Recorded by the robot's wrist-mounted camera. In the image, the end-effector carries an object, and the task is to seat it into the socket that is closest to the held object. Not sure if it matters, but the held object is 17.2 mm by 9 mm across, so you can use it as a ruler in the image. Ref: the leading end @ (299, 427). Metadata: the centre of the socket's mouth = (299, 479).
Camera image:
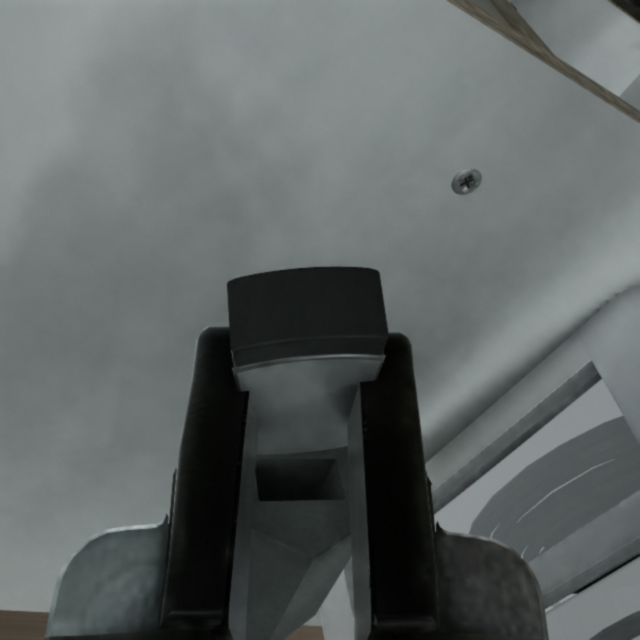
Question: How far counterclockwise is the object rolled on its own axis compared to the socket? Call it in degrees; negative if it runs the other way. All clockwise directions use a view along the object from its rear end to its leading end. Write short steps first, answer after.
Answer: Across its leading end, its midline runs from (257, 431) to (342, 424)
Matched to the socket, that would run from (257, 432) to (342, 423)
So it's rolled about 1° clockwise
Answer: -1
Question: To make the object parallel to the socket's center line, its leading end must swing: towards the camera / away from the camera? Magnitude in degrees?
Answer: 27 deg towards
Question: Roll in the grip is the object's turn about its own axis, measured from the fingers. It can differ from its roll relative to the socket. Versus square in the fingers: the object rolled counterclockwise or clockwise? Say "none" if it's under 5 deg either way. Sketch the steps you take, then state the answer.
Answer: Across its leading end, its midline runs from (257, 431) to (342, 424)
Square in the fingers, that would run from (257, 426) to (342, 429)
So it's rolled about 7° counterclockwise
Answer: Counterclockwise
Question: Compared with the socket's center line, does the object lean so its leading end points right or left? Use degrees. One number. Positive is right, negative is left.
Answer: +4
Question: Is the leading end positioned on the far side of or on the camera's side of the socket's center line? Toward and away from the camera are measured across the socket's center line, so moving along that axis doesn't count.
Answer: Camera's side
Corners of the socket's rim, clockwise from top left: (253, 458), (336, 458), (345, 499), (258, 501)
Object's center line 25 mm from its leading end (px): (302, 387)
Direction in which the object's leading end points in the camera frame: [-0.04, 0.38, 0.93]
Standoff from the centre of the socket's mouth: 22.5 mm
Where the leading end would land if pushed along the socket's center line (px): (272, 495)
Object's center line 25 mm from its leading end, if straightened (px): (339, 331)
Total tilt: 27 deg
